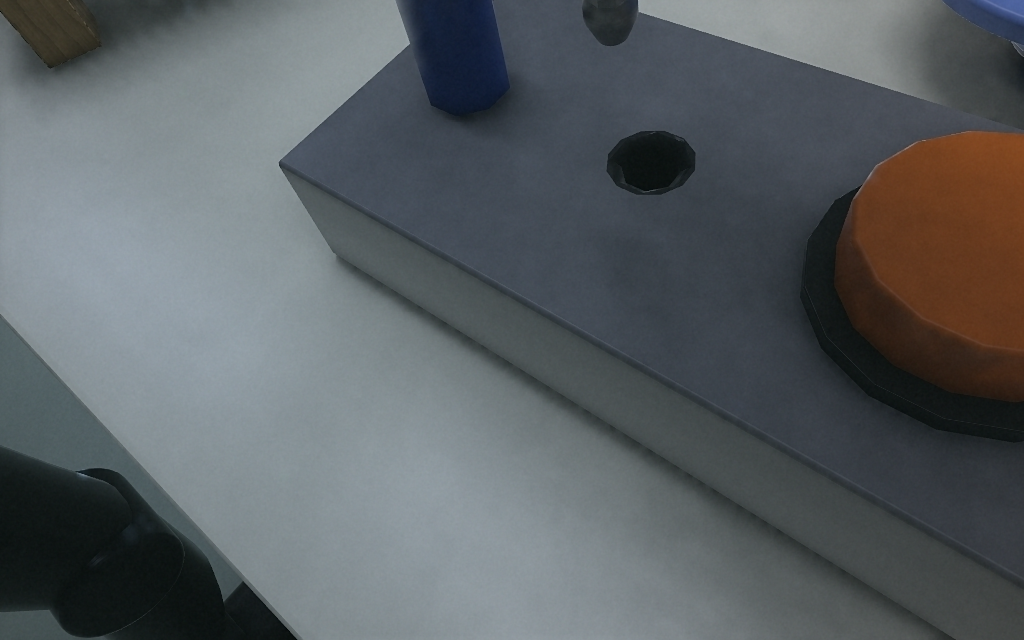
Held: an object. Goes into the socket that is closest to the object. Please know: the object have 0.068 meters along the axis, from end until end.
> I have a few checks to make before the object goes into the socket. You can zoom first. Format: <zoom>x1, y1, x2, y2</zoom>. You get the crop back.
<zoom>460, 0, 770, 310</zoom>
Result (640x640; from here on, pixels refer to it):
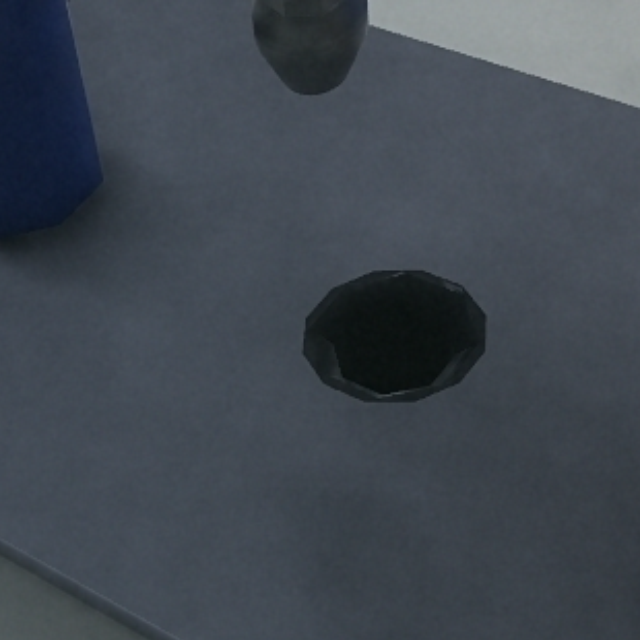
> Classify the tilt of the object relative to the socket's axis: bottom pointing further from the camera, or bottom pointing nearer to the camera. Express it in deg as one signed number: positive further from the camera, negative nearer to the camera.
7
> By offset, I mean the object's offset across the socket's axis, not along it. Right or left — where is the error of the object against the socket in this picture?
Left
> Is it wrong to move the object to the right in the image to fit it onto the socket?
No
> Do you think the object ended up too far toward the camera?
No
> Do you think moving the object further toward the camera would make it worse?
No
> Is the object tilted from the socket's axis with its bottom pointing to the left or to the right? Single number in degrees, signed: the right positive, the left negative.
2
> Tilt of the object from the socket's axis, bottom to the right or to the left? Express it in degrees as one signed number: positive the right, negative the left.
2
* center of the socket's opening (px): (393, 334)
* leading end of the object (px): (315, 72)
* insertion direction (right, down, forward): [0.17, 0.53, 0.83]
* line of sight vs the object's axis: 46°
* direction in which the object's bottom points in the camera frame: [0.20, 0.41, 0.89]
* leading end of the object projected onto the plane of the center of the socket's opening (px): (328, 302)
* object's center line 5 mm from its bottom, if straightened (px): (312, 10)
